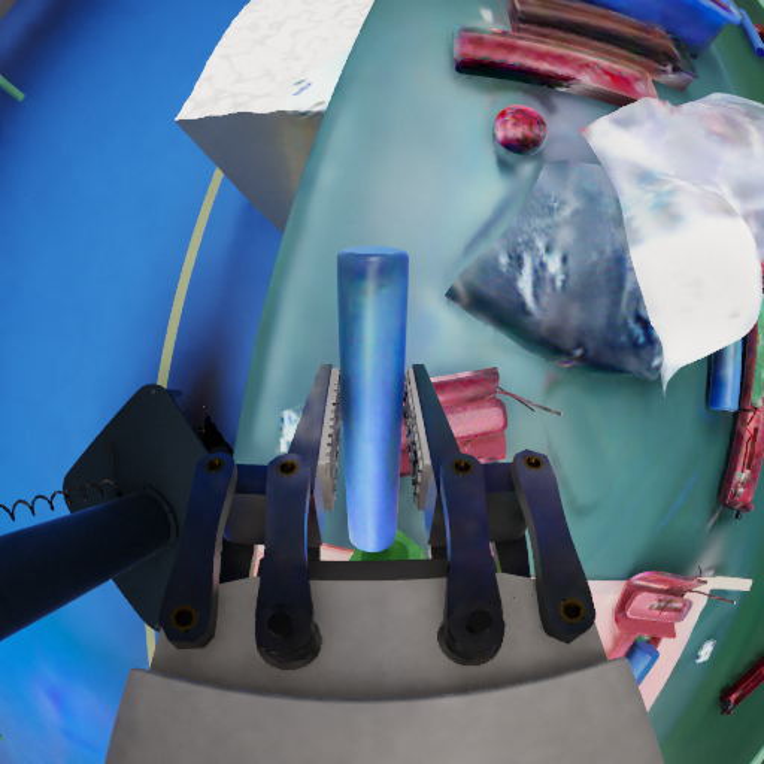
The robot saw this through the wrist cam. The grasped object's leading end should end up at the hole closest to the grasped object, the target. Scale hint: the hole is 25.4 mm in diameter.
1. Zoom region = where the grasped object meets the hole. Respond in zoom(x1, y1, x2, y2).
zoom(260, 360, 510, 610)
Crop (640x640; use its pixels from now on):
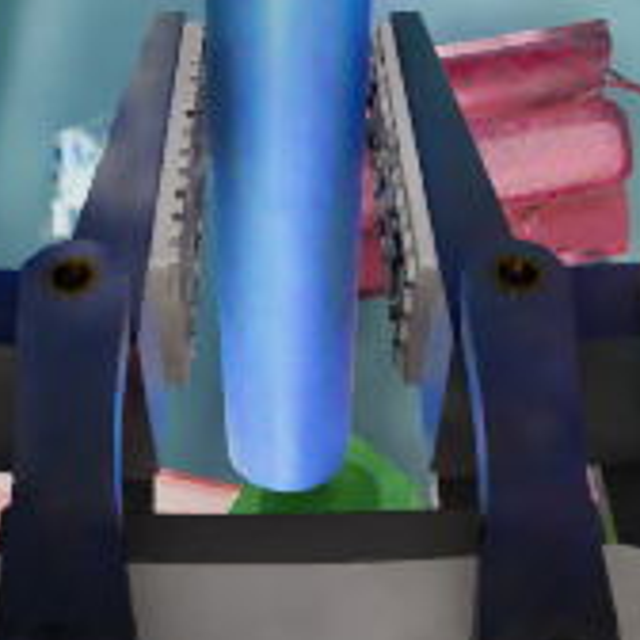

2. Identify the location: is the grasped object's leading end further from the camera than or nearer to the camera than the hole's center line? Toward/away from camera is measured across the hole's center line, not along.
further

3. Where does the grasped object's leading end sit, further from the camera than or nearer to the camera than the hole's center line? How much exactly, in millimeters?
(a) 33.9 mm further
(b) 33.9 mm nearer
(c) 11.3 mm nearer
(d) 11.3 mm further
d

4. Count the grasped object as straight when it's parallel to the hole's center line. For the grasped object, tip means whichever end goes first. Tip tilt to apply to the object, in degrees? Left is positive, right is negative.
-9°
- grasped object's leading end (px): (288, 450)
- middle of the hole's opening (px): (319, 505)
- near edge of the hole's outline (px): (333, 554)
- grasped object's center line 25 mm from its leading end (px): (288, 368)
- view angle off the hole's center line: 37°
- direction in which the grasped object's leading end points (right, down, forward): [-0.01, 0.88, 0.47]
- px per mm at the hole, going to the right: 4.9
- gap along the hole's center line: 6.1 mm
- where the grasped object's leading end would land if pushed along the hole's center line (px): (293, 468)
